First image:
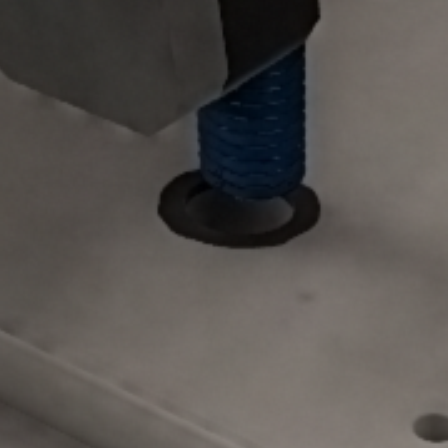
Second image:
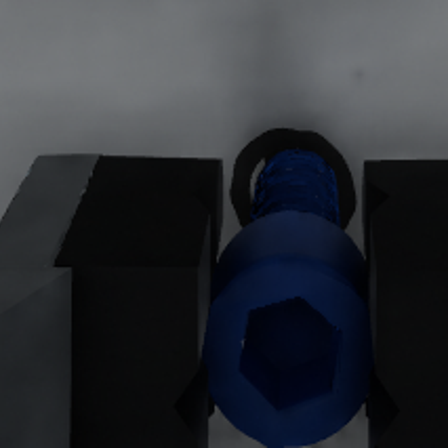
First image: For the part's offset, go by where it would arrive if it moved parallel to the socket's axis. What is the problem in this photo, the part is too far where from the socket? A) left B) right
B
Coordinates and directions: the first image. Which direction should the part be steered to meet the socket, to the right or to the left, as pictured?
It should be steered to the left.
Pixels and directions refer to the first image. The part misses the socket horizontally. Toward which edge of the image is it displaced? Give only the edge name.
right
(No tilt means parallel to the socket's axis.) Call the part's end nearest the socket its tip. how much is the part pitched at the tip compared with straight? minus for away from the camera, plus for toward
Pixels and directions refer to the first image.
-6°
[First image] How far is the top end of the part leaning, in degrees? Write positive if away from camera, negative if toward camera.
-6°
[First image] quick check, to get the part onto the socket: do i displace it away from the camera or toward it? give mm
away from the camera, 2.1 mm
